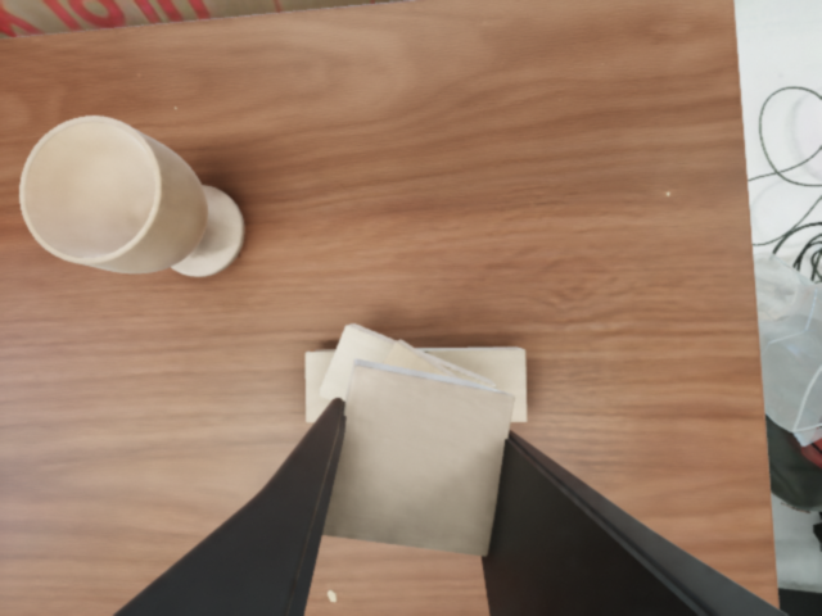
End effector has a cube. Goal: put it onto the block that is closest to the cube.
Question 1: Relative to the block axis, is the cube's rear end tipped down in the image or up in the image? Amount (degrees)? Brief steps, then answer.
Leading end at [401, 426]
20 mm back along its center line: [414, 450]
If it were straight, that would be at [392, 456]
The difference has a component of 5.7 px up in the image
At about 5.17 px/mm, that's 5.7 / 5.17 = 1.1 mm
Its rear end leans asin(1.1 / 20) = 3° that way, so its leading end points down in the image
=> up, 3°
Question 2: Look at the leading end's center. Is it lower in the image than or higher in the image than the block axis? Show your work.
Leading end at [401, 426], block at [408, 402]
Gap along the axis ≈ 28.5 mm
Pushed straight on, it lands at [408, 400]
Its miss has a component of 2.0 px up in the image
Scale that way ≈ 3.1 px/mm
Offset = 2.0 / 3.1 = 0.6 mm
=> higher
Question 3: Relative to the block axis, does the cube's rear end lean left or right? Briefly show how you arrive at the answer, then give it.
Leading end at [401, 426]
20 mm back along its center line: [414, 450]
If it were straight, that would be at [392, 456]
The difference has a component of 21.7 px right
At about 5.11 px/mm, that's 21.7 / 5.11 = 4.2 mm
Its rear end leans asin(4.2 / 20) = 12° that way, so its leading end points left
=> right
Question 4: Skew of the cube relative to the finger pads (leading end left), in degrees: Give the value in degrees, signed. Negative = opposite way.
0
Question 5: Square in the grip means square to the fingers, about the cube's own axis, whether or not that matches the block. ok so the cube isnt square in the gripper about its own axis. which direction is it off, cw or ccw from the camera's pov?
cw
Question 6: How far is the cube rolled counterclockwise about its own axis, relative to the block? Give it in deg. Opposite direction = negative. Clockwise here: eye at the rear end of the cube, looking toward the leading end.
21
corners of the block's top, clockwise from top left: [395, 340], [470, 389], [421, 465], [347, 415]
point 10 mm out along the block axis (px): [406, 410]
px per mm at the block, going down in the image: 3.1
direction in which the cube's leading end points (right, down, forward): [-0.16, 0.08, 0.98]
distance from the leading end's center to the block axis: 0.6 mm
